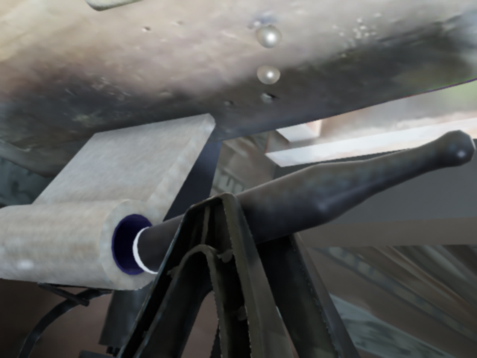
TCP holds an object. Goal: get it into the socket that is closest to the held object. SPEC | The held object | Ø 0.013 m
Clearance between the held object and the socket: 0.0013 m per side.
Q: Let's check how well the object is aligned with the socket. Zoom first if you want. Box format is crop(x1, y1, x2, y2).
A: crop(40, 118, 280, 358)
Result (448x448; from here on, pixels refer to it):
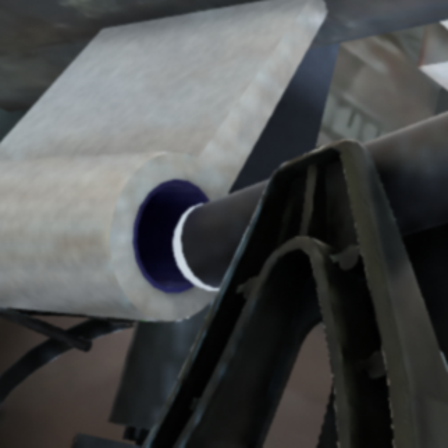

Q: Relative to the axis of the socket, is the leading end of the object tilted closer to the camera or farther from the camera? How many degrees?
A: Farther, 4°

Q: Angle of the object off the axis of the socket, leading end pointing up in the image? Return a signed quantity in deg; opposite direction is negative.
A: -14

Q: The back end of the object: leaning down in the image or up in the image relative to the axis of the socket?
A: Up

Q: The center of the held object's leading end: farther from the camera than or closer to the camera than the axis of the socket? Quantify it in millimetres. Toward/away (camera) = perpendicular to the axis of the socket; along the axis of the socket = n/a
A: Farther, 0.6 mm

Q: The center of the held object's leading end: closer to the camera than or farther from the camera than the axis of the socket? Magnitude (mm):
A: Farther, 0.6 mm

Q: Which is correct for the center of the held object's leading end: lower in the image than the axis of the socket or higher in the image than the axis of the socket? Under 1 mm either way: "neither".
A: Lower

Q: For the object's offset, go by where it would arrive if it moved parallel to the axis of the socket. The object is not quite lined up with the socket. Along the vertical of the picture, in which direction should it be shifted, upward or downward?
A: Upward
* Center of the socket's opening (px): (177, 235)
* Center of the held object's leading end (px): (199, 250)
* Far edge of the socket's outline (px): (214, 237)
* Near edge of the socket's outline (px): (136, 234)
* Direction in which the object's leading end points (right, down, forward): [-0.75, 0.30, 0.58]
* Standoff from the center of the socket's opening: 4.4 mm
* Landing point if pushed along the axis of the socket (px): (179, 250)
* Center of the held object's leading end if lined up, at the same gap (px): (197, 236)
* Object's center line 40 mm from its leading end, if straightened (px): (425, 257)
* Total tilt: 14°
